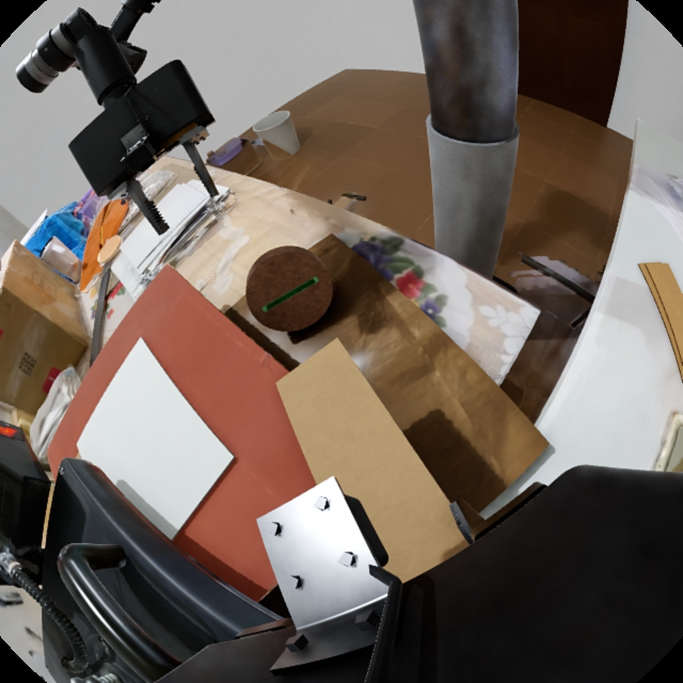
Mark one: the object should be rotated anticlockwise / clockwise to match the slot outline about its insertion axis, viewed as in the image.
clockwise
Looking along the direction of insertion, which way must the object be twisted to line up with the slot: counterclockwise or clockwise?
clockwise
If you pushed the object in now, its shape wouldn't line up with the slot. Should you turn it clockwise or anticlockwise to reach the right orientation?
Turn it clockwise.
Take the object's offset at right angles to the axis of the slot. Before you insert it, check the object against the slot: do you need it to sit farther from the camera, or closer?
Farther
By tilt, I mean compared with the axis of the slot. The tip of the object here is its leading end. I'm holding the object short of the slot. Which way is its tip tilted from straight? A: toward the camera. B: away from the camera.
A
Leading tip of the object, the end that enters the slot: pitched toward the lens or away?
Toward the lens
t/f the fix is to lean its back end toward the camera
true
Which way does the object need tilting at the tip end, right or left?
Right
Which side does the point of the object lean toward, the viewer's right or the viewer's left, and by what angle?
The viewer's left, 8°
